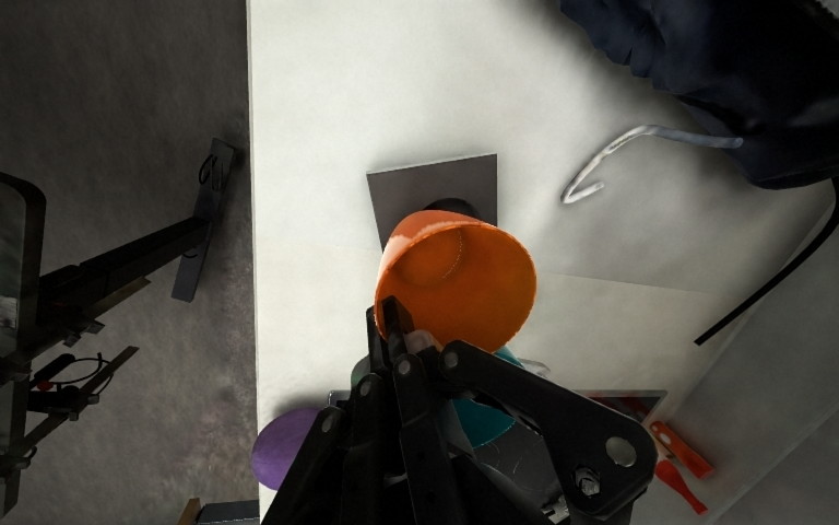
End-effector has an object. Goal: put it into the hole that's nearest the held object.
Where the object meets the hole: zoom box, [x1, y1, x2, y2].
[270, 160, 510, 400]
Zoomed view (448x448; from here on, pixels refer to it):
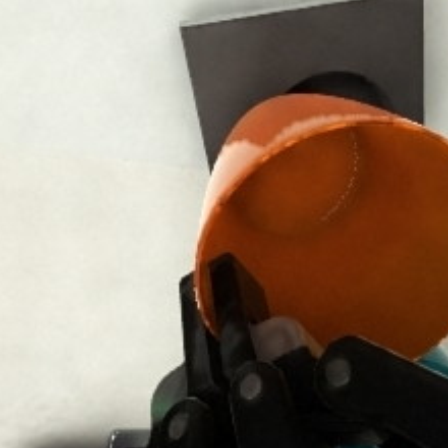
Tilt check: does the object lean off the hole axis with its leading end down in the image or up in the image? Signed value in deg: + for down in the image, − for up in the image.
-1
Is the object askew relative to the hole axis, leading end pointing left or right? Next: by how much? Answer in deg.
0°
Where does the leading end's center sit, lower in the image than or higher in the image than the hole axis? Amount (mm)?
lower, 0.6 mm
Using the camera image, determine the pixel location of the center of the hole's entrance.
(332, 143)
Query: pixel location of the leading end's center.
(289, 159)
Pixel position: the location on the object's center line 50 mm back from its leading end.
(323, 217)
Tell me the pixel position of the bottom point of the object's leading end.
(289, 217)
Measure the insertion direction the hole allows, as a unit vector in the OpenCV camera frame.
[-0.18, -0.40, 0.90]
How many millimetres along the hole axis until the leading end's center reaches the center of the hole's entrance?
13.6 mm
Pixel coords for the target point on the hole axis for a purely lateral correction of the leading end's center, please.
(341, 154)
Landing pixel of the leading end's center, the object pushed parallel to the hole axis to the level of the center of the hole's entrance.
(283, 147)
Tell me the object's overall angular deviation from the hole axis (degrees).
1°
